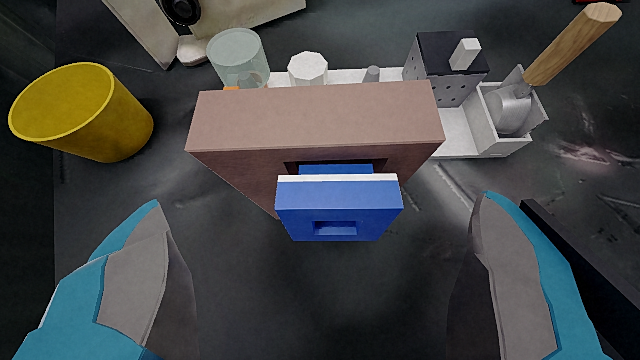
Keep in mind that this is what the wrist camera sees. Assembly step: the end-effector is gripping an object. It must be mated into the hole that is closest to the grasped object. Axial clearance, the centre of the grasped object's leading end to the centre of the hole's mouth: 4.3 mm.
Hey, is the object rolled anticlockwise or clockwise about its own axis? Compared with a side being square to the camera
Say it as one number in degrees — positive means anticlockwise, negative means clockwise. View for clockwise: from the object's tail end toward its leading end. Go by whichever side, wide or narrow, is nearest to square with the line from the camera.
-3
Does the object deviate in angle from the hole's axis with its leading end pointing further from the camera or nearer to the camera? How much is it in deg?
Further, 9 degrees
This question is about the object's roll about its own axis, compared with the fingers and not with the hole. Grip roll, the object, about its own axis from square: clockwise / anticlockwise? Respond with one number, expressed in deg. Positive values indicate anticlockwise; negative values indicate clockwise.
-1
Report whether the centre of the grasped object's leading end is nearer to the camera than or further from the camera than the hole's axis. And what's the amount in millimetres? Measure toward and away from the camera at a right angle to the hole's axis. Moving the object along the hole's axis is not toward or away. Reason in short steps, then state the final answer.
Leading end at (334, 182), hole at (334, 179)
Gap along the axis ≈ 4.3 mm
Pushed straight in, it lands at (334, 174)
Its miss has a component of 5.3 px nearer to the camera
Scale that way ≈ 0.74 px/mm
Offset = 5.3 / 0.74 = 7.2 mm
Answer: Nearer, 7.2 mm
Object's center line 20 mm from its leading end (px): (335, 221)
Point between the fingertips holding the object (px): (335, 219)
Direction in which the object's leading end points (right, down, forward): [0.00, -0.86, 0.50]
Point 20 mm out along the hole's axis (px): (336, 217)
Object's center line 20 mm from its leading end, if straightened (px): (336, 223)
